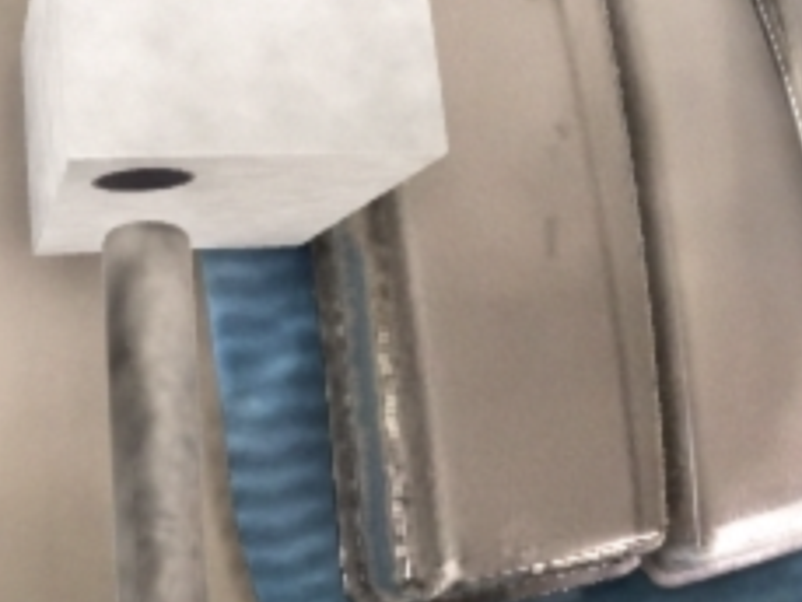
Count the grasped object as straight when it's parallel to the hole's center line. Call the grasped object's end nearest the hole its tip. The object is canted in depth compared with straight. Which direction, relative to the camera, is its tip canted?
Away from the camera
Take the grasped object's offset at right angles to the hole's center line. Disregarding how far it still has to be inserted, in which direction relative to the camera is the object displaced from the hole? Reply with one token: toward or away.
toward
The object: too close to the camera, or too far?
Too close
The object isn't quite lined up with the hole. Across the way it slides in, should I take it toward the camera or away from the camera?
away
